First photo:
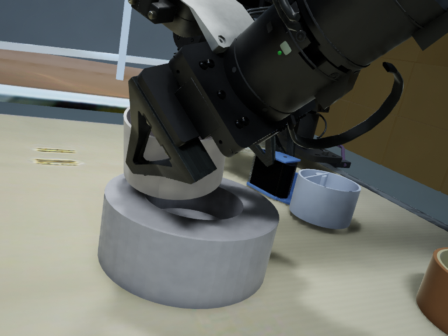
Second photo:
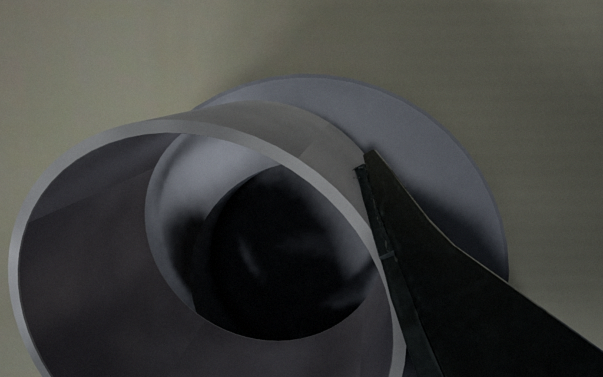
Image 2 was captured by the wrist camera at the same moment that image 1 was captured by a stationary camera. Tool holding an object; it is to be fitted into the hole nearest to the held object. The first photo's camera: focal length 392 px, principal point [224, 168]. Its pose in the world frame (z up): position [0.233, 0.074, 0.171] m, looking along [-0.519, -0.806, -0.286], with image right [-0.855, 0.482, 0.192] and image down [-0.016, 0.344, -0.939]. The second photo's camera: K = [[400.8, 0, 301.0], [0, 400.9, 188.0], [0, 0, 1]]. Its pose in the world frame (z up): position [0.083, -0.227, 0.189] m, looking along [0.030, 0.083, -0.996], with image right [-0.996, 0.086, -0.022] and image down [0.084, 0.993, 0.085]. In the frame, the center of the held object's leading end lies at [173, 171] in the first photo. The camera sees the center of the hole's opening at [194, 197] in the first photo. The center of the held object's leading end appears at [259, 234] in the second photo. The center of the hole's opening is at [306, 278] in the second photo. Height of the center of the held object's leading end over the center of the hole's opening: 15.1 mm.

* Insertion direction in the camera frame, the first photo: [-0.19, 0.94, 0.29]
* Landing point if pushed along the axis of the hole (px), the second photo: [265, 225]
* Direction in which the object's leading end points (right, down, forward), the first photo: [-0.13, 0.85, 0.51]
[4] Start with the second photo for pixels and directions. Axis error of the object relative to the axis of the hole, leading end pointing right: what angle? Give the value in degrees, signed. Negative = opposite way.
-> +9
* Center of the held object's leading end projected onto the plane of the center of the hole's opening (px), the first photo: [171, 188]
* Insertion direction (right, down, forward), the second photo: [0.02, -0.09, 1.00]
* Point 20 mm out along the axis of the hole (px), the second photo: [305, 299]
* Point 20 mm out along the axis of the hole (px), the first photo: [198, 174]
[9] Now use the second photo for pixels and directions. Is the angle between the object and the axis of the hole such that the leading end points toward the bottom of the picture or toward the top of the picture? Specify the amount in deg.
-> 11° up
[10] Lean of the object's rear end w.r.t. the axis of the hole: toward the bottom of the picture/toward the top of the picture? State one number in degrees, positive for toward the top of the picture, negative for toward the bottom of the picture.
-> -11
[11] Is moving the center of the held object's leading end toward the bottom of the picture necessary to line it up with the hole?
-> Yes
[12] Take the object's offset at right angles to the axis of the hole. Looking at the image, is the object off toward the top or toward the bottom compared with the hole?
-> It's off toward the top of the image.
